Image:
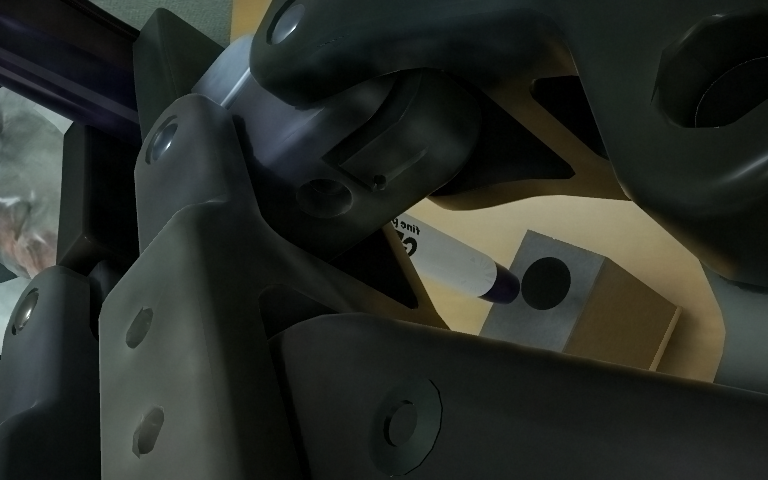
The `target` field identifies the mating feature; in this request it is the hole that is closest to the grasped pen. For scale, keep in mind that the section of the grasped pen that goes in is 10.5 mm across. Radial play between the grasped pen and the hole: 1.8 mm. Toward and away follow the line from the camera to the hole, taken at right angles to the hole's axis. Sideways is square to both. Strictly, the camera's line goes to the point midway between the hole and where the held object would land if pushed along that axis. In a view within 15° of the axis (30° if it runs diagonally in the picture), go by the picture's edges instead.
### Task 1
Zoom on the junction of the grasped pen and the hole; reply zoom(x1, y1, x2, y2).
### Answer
zoom(390, 190, 590, 390)
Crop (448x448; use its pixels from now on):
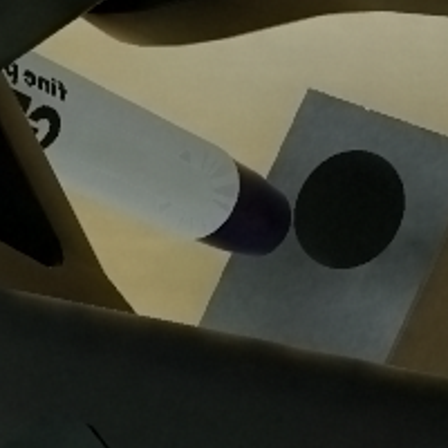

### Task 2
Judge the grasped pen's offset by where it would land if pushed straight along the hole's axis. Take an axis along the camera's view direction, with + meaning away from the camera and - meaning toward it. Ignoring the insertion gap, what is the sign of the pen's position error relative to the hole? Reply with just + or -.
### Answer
+

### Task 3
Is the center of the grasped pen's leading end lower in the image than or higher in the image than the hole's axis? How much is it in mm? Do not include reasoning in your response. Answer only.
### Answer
6.0 mm lower

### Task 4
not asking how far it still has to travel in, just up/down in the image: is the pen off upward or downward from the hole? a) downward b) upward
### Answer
a
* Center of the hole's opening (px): x=348, y=209
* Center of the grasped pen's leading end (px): x=268, y=225
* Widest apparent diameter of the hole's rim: 124 px
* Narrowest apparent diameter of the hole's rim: 105 px
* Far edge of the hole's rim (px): x=302, y=184
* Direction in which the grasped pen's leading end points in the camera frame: [0.63, 0.30, 0.71]
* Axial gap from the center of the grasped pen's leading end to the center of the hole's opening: 9.4 mm
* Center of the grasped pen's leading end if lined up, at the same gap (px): x=307, y=185
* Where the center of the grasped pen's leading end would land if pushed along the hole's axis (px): x=310, y=247
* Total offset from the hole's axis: 6.3 mm
